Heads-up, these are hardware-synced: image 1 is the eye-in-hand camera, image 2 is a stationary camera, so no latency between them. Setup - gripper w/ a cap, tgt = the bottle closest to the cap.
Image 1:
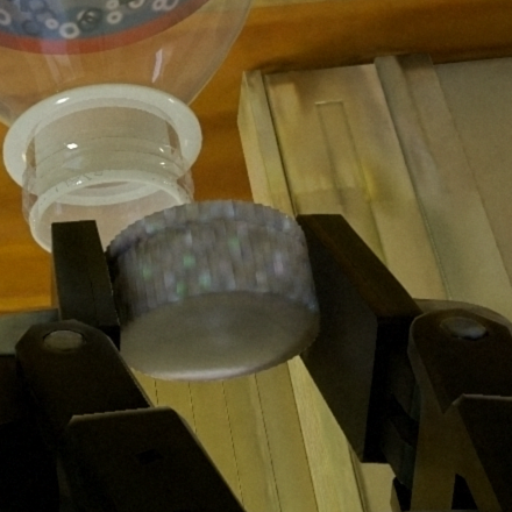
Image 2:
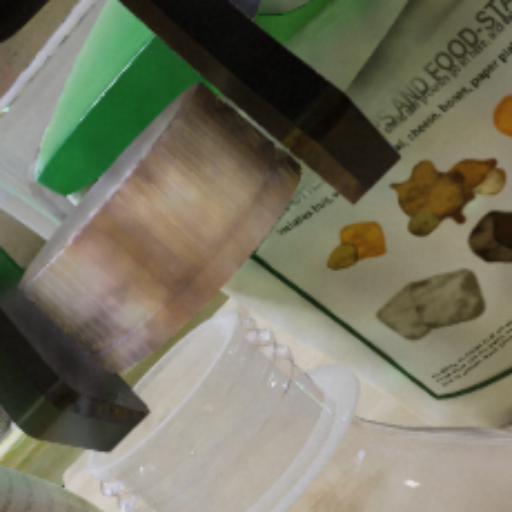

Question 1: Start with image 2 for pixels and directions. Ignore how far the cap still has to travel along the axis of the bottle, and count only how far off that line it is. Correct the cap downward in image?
Yes
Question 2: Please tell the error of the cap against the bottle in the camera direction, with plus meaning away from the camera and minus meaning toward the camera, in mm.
-2 mm
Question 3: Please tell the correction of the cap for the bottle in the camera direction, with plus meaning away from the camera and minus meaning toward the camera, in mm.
+2 mm
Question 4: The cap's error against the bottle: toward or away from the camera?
Toward
